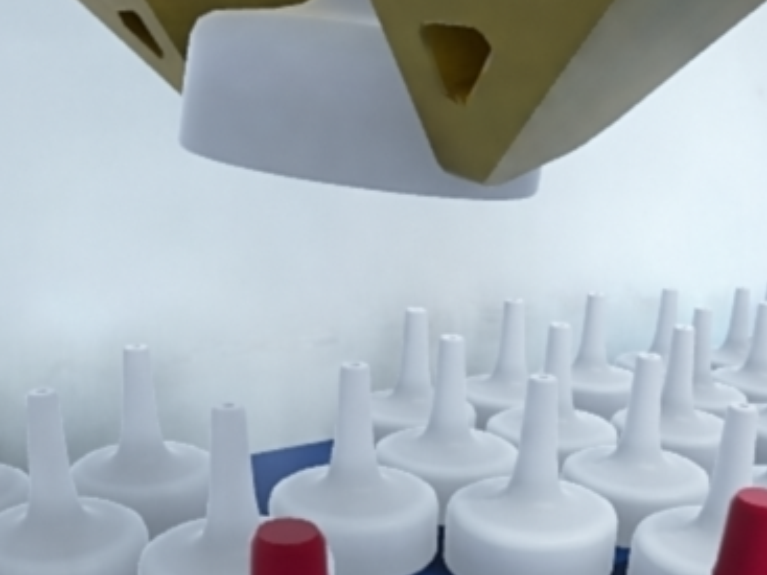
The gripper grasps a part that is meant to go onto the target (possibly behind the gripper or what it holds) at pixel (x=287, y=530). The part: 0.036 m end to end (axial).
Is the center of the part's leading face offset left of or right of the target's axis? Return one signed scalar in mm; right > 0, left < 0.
6.2
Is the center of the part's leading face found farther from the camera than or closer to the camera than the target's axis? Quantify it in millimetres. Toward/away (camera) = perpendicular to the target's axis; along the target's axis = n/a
Farther, 5.3 mm
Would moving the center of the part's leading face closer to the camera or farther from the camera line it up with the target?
Closer
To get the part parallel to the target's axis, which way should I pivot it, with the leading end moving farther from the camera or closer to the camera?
Closer
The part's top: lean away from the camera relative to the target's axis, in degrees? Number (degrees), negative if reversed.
-7
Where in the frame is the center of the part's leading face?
(358, 160)
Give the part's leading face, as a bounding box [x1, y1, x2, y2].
[177, 132, 537, 201]
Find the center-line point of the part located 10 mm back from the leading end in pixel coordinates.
(376, 49)
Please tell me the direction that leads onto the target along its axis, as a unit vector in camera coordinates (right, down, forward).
[-0.05, 0.96, 0.27]
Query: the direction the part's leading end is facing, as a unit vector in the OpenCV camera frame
[-0.18, 0.92, 0.36]
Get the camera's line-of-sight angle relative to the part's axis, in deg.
83 deg
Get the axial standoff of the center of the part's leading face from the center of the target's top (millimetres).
32.9 mm
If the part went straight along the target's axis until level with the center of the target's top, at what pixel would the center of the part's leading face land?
(352, 506)
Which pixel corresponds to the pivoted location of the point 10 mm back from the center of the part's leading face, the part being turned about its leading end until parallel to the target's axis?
(363, 48)
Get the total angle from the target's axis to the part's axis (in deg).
10 deg
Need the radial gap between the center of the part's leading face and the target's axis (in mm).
8.1 mm
